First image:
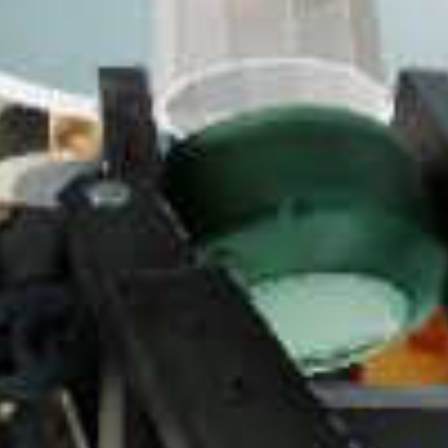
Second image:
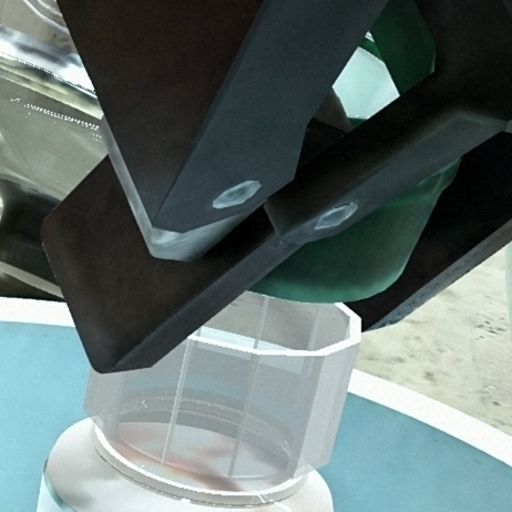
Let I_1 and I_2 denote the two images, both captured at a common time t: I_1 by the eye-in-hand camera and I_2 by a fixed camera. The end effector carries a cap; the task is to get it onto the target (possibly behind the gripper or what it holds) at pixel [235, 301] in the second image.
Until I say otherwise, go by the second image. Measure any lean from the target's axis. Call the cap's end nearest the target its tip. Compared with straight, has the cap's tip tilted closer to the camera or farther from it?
Farther from the camera.
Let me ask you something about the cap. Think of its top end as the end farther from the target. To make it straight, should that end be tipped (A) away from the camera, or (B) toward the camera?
A
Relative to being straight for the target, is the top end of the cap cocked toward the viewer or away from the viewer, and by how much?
Toward the viewer, 14°
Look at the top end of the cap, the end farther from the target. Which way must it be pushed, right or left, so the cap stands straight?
Left
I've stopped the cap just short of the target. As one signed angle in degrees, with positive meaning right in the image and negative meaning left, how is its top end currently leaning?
8°
